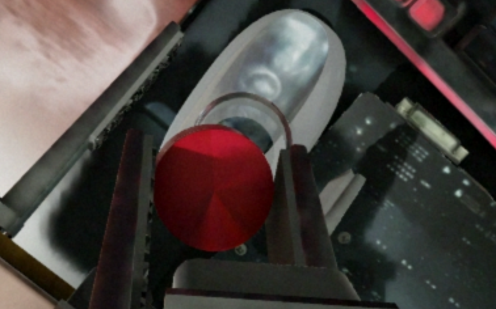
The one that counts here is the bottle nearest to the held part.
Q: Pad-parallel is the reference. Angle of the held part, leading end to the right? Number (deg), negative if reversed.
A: 1

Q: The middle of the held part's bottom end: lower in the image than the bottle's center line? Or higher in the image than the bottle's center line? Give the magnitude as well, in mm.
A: 7.1 mm lower

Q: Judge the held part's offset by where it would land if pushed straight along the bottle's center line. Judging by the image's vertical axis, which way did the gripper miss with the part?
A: Down

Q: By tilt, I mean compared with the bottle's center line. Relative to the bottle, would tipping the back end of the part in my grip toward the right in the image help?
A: No

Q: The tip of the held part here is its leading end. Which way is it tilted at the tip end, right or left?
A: left

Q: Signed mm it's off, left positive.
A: 7.1 mm
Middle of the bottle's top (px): x=238, y=152
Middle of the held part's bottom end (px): x=210, y=182
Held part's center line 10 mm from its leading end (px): x=212, y=187
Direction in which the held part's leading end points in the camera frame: [-0.12, -0.14, 0.98]
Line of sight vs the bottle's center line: 9°
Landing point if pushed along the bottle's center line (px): x=211, y=178
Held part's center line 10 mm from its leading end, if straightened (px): x=206, y=189
